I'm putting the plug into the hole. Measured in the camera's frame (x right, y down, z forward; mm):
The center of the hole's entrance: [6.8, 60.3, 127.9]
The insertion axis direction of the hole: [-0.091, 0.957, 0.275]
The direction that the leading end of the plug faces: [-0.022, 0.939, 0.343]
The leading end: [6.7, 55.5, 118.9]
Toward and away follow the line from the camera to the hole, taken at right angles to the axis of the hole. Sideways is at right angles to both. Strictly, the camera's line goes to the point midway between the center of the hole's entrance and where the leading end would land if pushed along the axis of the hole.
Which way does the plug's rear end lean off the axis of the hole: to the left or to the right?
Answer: Left
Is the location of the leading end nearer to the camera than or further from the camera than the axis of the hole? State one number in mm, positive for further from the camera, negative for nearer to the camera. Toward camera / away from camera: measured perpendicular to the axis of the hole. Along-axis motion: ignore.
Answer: -7.4
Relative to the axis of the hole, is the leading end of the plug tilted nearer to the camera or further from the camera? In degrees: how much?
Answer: Further, 5°
